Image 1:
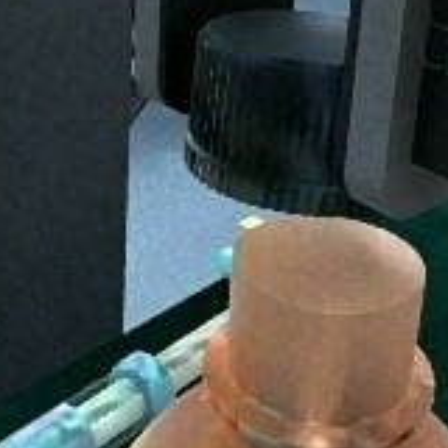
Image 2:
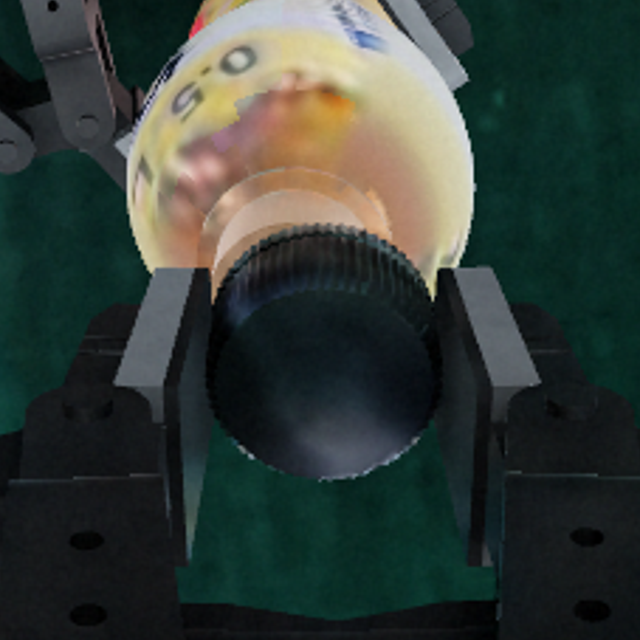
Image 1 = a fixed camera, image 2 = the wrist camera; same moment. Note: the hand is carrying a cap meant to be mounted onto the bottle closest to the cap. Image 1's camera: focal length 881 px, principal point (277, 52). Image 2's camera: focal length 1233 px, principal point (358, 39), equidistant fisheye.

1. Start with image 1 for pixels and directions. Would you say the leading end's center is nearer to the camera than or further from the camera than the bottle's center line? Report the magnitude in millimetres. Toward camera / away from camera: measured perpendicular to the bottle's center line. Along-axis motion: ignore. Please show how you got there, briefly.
Image 1: leading end at (303, 165), bottle at (328, 259)
Image 2: leading end at (323, 326), bottle at (294, 304)
Let g be the gap along the axis, d the offset away from image 1's camera, and s the offset to the right in image 1
s ≈ -4.2 mm
In image 1 it looks 11.1 mm out along the axis: 0.87 g + 0.49 d + 0.01 s = 11.1
In image 2 it looks 3.9 mm across the axis (right is positive): 0.7 d - 0.72 s = 3.9
Solving: g = 12.1 mm, d = 1.3 mm
Answer: 1.3 mm further
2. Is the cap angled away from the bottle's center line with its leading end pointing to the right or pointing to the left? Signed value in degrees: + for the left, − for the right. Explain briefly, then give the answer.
Leading end at (303, 165)
10 mm back along its center line: (312, 89)
If it were straight, that would be at (310, 90)
The difference has a component of 1.9 px to the right
At about 8.2 px/mm, that's 1.9 / 8.2 = 0.2 mm
Its back end leans asin(0.2 / 10) = 1° that way, so its leading end points to the left
Answer: 1
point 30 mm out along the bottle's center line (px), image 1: (351, 33)
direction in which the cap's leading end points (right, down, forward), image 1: [-0.10, 0.96, 0.25]
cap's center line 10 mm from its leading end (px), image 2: (323, 360)
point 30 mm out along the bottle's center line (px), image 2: (290, 400)
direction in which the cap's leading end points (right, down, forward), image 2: [-0.04, -0.22, 0.97]
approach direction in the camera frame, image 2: [-0.03, -0.18, 0.98]
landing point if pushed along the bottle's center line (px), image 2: (322, 292)
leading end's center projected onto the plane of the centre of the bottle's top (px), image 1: (296, 250)
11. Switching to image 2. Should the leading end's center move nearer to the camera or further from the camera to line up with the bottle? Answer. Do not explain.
further
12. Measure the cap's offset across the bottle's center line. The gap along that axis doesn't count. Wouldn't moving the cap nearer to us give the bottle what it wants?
No
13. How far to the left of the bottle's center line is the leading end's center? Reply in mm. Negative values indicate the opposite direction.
-3.9
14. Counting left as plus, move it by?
3.9 mm
